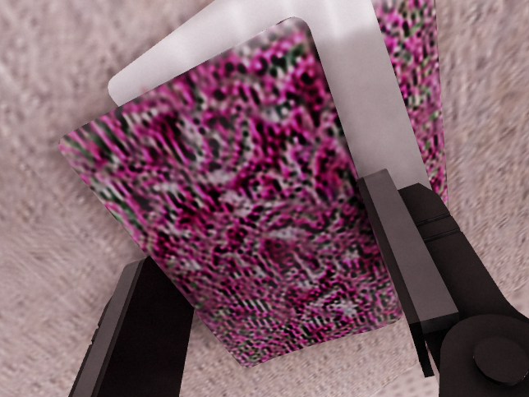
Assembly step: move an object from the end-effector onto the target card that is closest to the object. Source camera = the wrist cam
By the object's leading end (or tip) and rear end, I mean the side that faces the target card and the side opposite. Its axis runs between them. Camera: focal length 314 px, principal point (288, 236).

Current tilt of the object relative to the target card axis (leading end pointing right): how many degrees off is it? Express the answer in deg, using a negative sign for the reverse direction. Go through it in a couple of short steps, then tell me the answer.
Leading end at (265, 246)
10 mm back along its center line: (264, 270)
If it were straight, that would be at (269, 269)
The difference has a component of 5.5 px left
At about 4.16 px/mm, that's 5.5 / 4.16 = 1.3 mm
Its rear end leans asin(1.3 / 10) = 7° that way, so its leading end points right
Answer: +7
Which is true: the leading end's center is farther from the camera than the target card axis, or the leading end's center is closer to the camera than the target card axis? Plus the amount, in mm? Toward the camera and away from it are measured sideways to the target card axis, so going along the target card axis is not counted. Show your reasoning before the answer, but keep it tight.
Leading end at (265, 246), target card at (312, 178)
Gap along the axis ≈ 8.3 mm
Pushed straight on, it lands at (262, 229)
Its miss has a component of 33.3 px farther from the camera
Scale that way ≈ 3.19 px/mm
Offset = 33.3 / 3.19 = 10.4 mm
Answer: 10.4 mm farther
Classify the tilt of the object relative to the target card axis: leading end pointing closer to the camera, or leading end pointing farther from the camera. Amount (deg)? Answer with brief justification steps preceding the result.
Leading end at (265, 246)
10 mm back along its center line: (264, 270)
If it were straight, that would be at (269, 269)
The difference has a component of 0.1 px farther from the camera
At about 3.3 px/mm, that's 0.1 / 3.3 = 0.0 mm
Its rear end leans asin(0.0 / 10) = 0° that way
Answer: 0°
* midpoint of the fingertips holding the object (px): (262, 250)
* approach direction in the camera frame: [-0.15, -0.53, 0.83]
